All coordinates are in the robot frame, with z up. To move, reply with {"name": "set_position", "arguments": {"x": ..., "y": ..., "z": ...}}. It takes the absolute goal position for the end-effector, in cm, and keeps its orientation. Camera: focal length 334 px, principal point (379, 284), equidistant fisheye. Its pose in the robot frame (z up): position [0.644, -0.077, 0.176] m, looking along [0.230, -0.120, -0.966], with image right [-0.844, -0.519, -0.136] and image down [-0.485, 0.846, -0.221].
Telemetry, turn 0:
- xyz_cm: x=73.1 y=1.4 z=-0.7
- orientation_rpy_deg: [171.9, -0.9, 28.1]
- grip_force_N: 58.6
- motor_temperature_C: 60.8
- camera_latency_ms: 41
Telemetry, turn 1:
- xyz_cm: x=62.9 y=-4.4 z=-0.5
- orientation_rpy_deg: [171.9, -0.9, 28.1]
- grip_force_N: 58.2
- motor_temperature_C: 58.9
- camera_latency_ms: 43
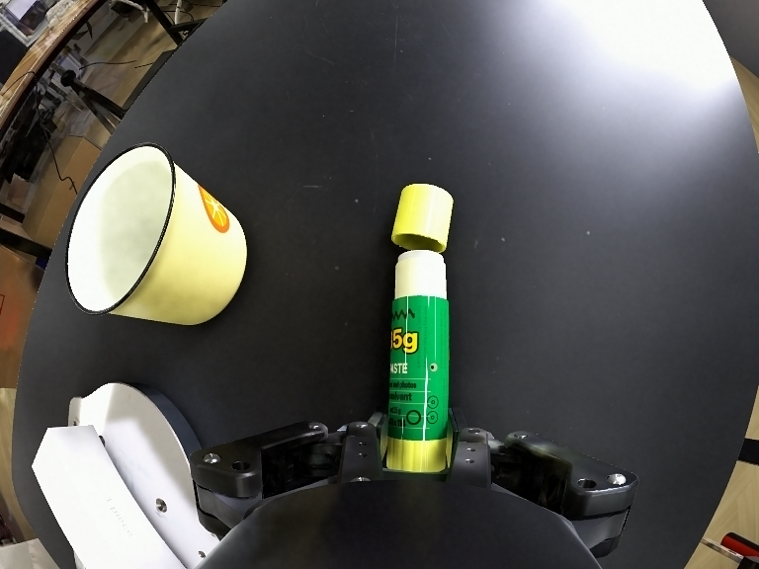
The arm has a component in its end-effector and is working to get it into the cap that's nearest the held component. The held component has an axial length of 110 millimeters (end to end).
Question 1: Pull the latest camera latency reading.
43 ms
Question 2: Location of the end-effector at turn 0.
x=73.1 y=1.4 z=-0.7
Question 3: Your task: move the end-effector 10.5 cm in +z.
{"name": "set_position", "arguments": {"x": 62.9, "y": -4.4, "z": 10.0}}
